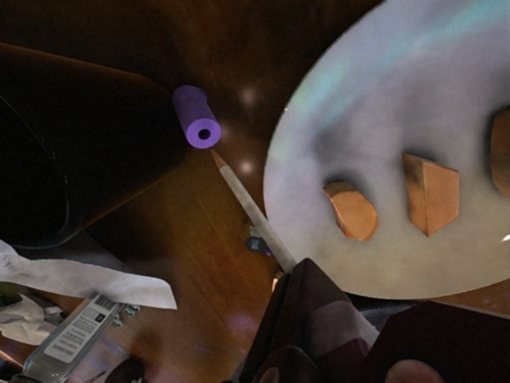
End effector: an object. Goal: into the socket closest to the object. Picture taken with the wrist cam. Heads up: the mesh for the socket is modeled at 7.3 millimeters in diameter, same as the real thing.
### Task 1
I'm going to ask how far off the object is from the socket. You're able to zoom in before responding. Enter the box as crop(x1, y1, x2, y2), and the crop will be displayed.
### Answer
crop(170, 120, 270, 220)
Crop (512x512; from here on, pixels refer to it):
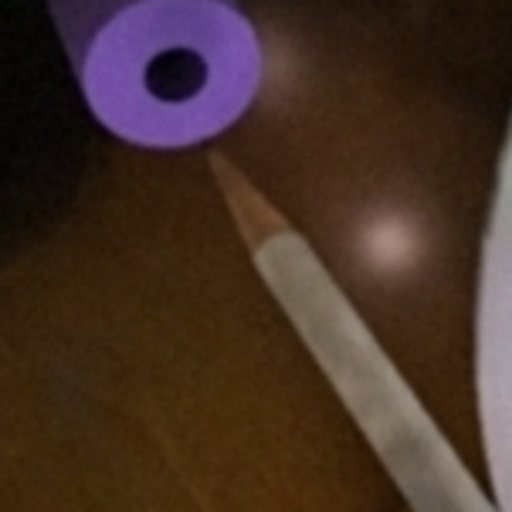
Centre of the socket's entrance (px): (176, 75)
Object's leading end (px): (203, 140)
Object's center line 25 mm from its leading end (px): (297, 279)
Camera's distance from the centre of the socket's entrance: 11.2 cm

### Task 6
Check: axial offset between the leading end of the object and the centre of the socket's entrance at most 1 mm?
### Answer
No
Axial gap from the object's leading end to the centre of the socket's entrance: 4.7 mm
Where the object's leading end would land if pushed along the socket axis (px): (192, 115)
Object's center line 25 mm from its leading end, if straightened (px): (277, 291)

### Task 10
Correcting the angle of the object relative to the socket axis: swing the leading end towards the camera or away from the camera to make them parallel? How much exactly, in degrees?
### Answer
1° towards

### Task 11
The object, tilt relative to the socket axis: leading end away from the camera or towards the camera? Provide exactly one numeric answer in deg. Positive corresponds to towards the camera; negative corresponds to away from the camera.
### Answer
-1

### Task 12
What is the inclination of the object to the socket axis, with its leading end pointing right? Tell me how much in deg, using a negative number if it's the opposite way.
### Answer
-6

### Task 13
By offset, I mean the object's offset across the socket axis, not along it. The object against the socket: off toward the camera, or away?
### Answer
away

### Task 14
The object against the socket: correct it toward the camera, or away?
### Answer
toward the camera
